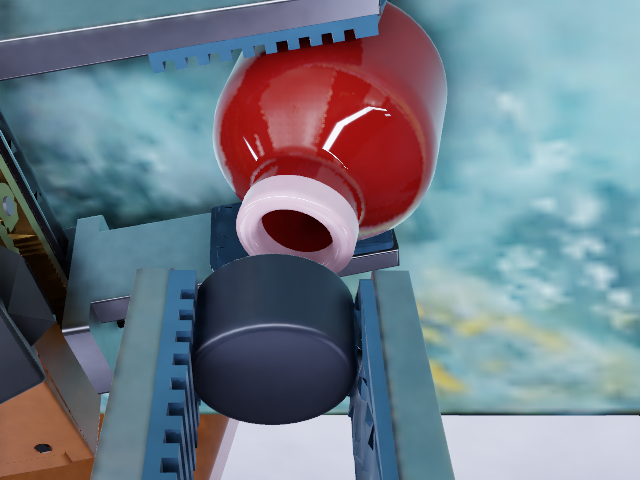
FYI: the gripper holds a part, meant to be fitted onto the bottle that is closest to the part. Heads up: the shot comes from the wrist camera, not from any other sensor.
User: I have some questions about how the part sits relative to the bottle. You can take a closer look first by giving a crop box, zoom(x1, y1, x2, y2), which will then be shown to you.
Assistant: zoom(110, 60, 480, 430)
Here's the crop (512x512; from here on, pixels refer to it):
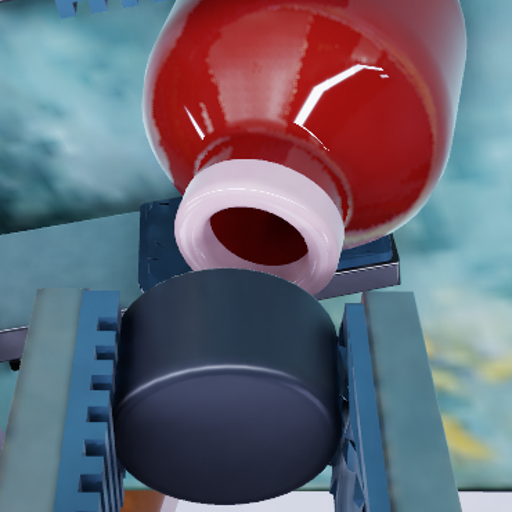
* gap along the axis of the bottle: 17 mm
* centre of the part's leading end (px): (226, 346)
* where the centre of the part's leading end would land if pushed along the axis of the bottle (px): (259, 243)
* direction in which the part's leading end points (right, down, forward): [-0.04, -0.68, 0.73]
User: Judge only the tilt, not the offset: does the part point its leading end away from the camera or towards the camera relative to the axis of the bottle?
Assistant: away
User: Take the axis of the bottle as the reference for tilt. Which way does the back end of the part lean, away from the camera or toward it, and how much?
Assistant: Toward the camera, 7 degrees.
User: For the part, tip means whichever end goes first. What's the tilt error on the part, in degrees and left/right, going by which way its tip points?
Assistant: 13° left
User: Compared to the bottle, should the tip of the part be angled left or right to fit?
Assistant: Right.
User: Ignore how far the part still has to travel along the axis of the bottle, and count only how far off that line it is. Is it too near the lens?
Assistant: Yes
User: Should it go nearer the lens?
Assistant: No
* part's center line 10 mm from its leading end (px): (226, 414)
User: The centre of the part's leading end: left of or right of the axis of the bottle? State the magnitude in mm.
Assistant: 1 mm right
